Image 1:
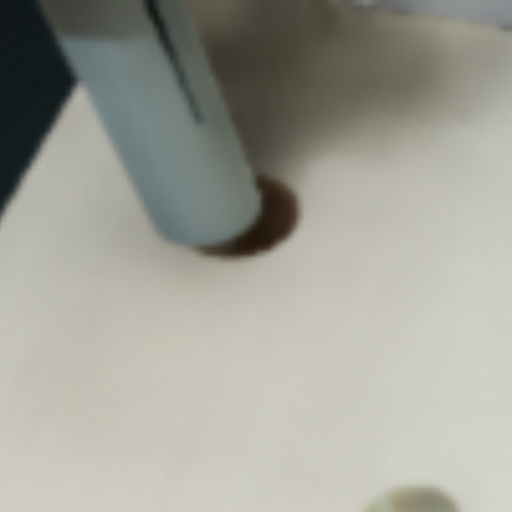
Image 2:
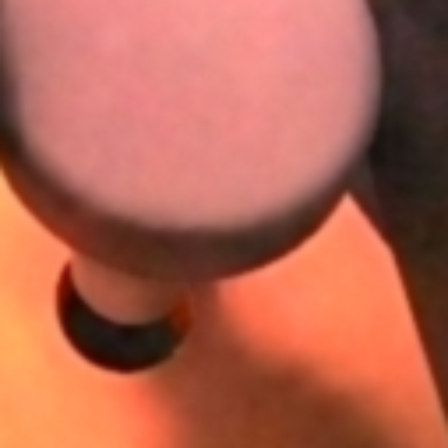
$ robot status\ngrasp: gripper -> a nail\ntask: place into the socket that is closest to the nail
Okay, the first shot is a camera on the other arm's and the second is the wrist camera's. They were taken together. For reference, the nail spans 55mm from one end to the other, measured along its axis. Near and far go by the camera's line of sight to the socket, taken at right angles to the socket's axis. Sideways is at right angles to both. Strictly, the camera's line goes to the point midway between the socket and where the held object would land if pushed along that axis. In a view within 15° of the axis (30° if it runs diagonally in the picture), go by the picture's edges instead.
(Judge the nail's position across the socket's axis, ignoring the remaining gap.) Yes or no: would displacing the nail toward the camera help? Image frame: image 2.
Yes
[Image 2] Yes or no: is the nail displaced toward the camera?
No
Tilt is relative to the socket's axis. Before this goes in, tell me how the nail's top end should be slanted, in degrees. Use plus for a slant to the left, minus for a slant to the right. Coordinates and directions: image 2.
+4°
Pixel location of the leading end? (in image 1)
[207, 213]
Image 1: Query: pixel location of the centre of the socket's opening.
[238, 216]
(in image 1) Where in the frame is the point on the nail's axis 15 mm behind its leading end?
[165, 119]
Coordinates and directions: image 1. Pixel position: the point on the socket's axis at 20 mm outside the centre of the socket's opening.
[192, 95]
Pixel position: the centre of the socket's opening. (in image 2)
[124, 300]
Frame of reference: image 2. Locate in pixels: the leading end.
[130, 263]
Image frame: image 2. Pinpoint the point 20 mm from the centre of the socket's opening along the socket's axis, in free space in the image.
[124, 241]
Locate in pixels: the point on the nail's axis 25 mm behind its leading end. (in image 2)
[150, 180]
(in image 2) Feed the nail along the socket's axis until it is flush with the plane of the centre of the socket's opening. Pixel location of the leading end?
[130, 269]
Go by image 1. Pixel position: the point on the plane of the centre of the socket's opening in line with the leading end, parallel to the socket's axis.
[213, 227]
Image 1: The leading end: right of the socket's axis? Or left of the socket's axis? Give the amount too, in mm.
3.5 mm left
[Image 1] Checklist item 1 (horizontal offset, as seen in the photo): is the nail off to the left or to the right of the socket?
Left
